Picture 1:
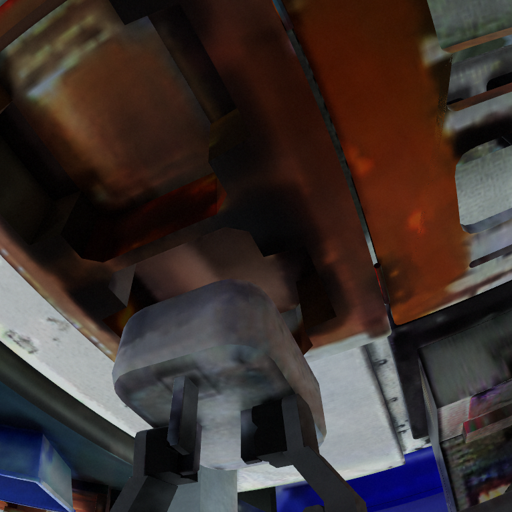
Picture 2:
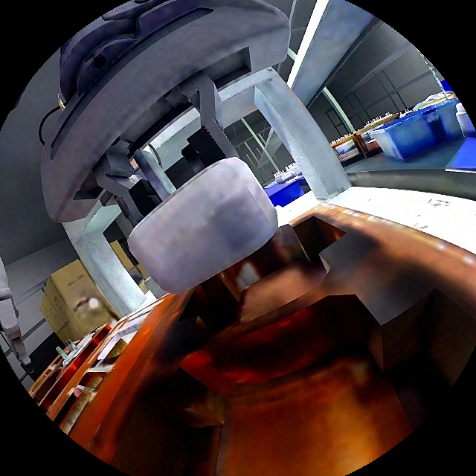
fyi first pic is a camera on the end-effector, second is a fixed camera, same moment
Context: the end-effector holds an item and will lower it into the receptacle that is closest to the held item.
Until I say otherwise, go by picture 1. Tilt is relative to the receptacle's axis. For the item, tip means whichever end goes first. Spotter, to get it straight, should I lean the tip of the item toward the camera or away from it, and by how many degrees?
Toward the camera, 4.6°
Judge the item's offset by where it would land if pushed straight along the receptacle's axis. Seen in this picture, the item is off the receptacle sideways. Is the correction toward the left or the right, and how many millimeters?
Toward the left, 4.1 mm
